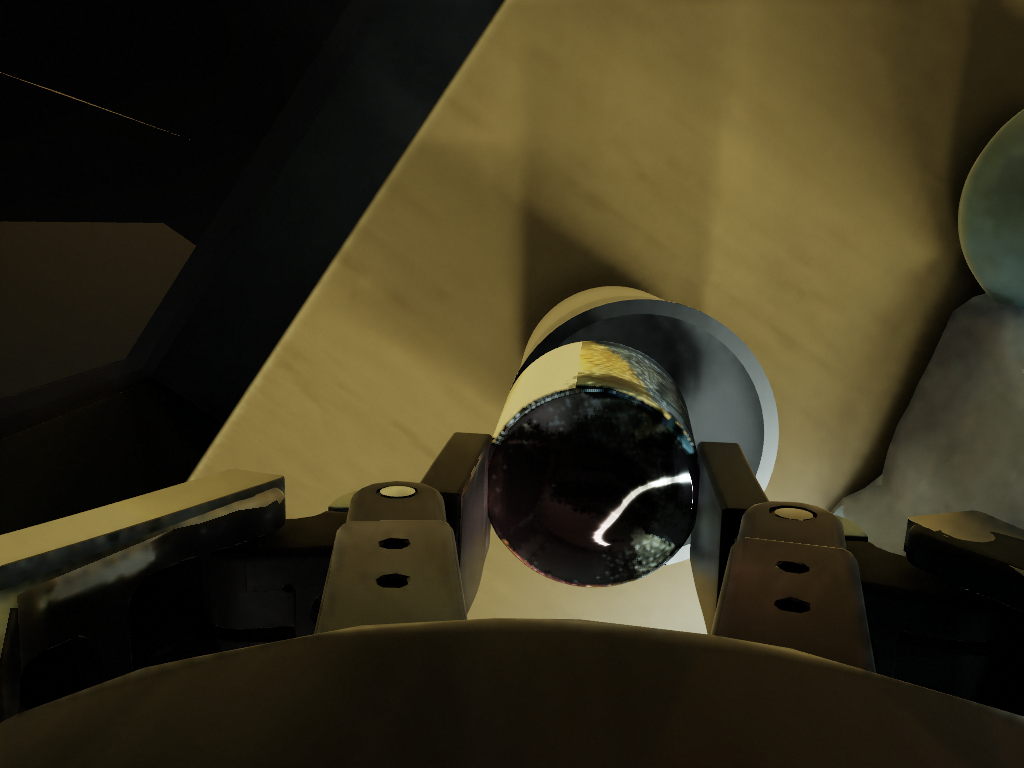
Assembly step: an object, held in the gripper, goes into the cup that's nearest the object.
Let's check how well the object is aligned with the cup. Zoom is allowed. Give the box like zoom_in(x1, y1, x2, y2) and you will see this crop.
zoom_in(330, 150, 890, 710)
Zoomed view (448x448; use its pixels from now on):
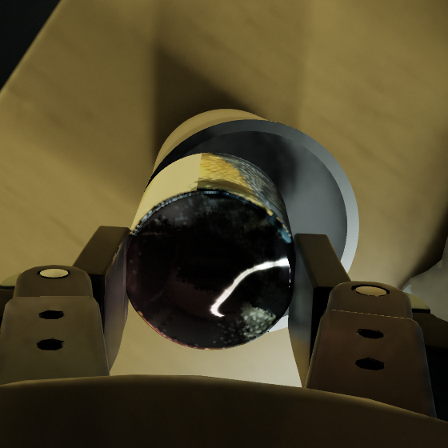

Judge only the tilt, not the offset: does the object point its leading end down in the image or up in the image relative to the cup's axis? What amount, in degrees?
Up, 9°

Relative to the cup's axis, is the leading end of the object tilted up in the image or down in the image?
Up

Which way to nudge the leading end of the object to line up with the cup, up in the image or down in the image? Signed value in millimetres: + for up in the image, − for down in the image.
-3.4

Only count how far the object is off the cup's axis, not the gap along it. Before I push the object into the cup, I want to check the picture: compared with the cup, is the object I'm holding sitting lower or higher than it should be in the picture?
higher
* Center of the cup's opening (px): (247, 229)
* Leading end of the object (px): (211, 223)
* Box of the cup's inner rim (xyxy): [150, 131, 346, 322]
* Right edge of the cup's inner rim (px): (347, 230)
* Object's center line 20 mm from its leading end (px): (209, 256)
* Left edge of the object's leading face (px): (137, 221)
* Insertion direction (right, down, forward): [0.03, -0.17, 0.98]
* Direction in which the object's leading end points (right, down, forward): [0.11, -0.32, 0.94]
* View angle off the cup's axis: 15°
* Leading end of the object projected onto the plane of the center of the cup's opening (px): (209, 216)
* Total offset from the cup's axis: 10.4 mm
